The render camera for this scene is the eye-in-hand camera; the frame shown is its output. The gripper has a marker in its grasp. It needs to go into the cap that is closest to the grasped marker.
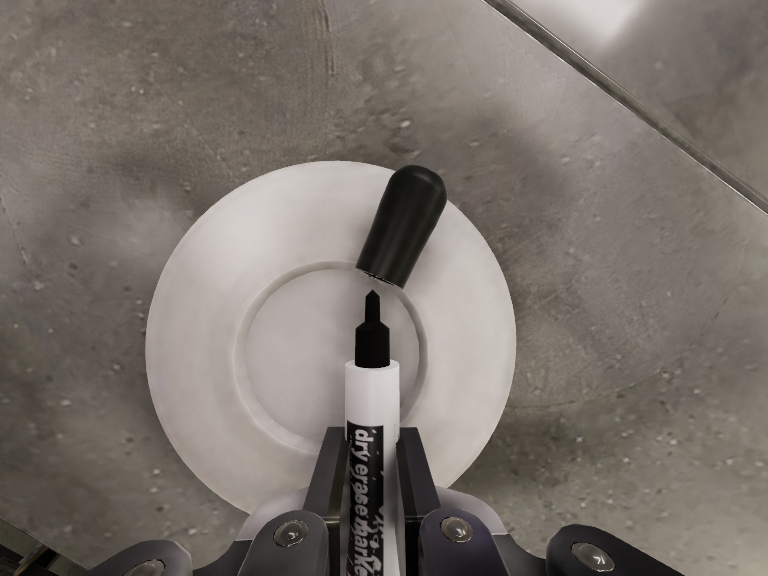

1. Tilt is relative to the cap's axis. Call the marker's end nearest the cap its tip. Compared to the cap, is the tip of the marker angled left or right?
Left.
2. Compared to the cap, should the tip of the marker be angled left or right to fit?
Right.
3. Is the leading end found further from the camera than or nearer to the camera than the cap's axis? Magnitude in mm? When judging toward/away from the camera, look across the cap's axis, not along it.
Unclear from this view: probably between 29.0 mm nearer and 3.0 mm nearer. A closer look or another angle would help.
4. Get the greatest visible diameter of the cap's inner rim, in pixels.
35 px
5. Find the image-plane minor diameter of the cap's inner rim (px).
2 px
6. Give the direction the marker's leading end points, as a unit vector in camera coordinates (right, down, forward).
[0.00, -1.00, 0.00]
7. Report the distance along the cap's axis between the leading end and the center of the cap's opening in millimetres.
3.8 mm
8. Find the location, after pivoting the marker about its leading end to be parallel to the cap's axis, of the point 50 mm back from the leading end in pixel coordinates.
[298, 454]
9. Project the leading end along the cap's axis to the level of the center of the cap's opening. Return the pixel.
[378, 276]
